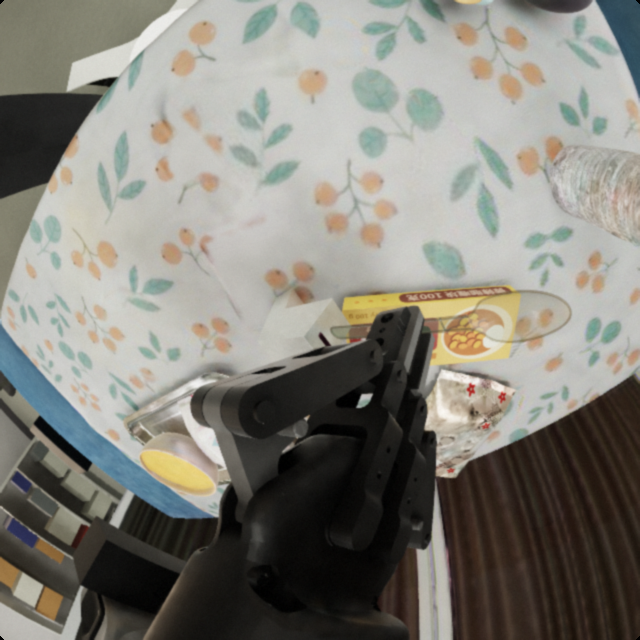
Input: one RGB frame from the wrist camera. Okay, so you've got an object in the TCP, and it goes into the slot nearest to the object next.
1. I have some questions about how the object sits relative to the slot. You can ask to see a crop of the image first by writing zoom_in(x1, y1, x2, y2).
zoom_in(280, 290, 380, 390)
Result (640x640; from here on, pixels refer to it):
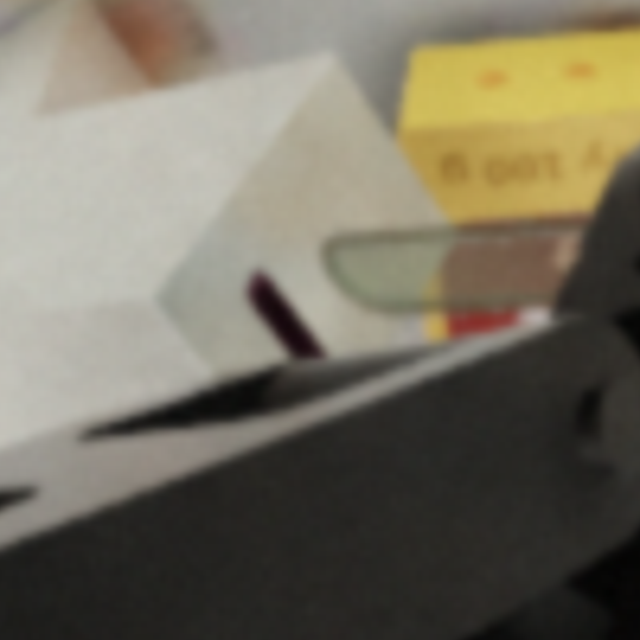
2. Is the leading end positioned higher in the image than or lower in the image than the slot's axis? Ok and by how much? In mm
Higher, 4.8 mm
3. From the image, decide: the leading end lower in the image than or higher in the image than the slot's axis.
Higher
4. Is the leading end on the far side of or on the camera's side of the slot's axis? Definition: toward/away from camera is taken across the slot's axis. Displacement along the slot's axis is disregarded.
Far side
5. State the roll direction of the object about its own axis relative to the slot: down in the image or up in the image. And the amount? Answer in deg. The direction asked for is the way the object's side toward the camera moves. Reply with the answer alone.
Down, 3 degrees
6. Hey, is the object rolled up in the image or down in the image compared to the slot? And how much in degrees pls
Down, 3 degrees
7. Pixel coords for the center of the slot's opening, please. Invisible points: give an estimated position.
(292, 332)
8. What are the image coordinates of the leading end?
(332, 278)
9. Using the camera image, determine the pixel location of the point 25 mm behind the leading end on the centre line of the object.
(536, 261)
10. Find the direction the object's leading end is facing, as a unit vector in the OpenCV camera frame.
[-0.68, 0.09, 0.72]
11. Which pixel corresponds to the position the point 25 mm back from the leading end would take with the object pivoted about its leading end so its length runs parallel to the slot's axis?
(534, 256)
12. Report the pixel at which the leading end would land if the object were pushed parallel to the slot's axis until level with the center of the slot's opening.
(330, 278)
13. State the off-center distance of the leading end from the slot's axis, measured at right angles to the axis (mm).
7.5 mm
